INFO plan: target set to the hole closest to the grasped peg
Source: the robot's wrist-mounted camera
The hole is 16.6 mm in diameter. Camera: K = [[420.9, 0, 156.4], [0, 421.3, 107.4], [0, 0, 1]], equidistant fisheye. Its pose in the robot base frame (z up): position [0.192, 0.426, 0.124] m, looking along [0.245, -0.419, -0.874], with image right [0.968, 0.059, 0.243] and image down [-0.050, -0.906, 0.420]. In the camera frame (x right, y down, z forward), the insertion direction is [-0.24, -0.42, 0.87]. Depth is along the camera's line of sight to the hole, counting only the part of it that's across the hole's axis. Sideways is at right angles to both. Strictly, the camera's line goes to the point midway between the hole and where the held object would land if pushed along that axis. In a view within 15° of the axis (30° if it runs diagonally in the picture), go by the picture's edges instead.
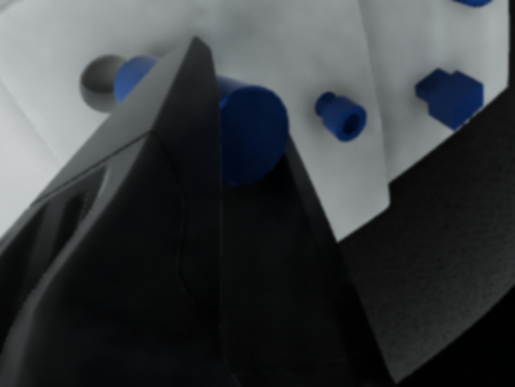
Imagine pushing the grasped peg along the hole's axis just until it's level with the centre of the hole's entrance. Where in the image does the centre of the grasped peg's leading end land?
[138, 77]
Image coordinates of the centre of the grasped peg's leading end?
[142, 86]
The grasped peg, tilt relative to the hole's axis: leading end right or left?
Left
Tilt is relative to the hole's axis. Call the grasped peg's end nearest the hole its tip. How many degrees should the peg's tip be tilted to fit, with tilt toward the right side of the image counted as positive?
12°
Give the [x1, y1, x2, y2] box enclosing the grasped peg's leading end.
[113, 55, 171, 116]
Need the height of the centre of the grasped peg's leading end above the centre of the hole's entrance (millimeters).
6.3
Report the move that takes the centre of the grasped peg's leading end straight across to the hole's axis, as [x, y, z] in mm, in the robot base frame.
[-7.3, -1.9, 0.0]
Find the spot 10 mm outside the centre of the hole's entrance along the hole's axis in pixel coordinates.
[116, 99]
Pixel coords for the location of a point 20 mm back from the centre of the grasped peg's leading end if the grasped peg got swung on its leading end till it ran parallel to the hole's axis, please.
[162, 120]
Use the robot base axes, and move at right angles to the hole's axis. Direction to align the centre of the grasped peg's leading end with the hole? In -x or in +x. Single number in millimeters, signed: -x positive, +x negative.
7.3
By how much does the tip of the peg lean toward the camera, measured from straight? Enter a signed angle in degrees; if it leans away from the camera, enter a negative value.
-8°
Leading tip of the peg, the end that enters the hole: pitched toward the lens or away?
Away
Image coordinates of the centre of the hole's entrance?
[111, 84]
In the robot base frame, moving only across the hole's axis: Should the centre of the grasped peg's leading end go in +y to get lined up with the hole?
No
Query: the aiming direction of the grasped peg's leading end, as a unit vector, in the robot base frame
[-0.12, -0.21, -0.97]
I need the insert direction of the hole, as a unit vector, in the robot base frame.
[0.00, 0.00, -1.00]
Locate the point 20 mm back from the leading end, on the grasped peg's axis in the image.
[174, 101]
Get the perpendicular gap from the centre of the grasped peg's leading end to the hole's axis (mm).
7.6
